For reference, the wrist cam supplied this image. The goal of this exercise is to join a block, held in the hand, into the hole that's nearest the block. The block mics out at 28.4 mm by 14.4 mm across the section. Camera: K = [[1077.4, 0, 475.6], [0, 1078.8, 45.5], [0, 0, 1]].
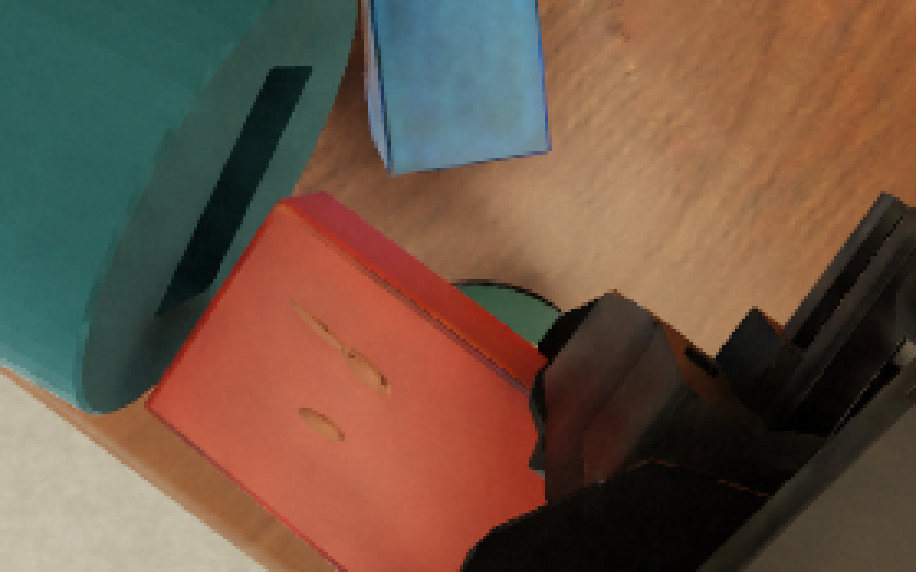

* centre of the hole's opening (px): [238, 185]
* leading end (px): [234, 292]
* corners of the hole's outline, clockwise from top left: [270, 67], [315, 65], [210, 287], [152, 319]
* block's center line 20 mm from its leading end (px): [371, 399]
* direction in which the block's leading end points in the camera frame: [-0.81, -0.55, 0.20]
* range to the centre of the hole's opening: 13.0 cm
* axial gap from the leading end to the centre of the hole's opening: 5.4 mm
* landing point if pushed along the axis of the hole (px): [194, 270]
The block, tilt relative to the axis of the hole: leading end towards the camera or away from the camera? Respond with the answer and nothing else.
away
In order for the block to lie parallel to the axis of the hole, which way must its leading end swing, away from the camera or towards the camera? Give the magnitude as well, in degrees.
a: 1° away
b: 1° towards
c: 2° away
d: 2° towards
d
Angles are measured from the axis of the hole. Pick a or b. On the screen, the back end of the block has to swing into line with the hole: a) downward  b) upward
b
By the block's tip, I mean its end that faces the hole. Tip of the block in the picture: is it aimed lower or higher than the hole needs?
higher
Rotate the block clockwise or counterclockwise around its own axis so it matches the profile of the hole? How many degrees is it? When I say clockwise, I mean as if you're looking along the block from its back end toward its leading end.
0°
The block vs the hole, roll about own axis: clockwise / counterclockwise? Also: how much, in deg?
0°
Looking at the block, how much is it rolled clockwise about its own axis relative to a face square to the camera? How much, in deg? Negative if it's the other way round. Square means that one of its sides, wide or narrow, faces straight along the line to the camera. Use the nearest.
-22
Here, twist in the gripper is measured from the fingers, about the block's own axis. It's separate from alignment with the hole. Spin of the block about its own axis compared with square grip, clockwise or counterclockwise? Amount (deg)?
1° clockwise
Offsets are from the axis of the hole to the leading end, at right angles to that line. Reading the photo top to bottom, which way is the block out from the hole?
Toward the bottom
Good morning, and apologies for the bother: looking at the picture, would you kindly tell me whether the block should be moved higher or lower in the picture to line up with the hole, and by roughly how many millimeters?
Higher, by 10.8 mm
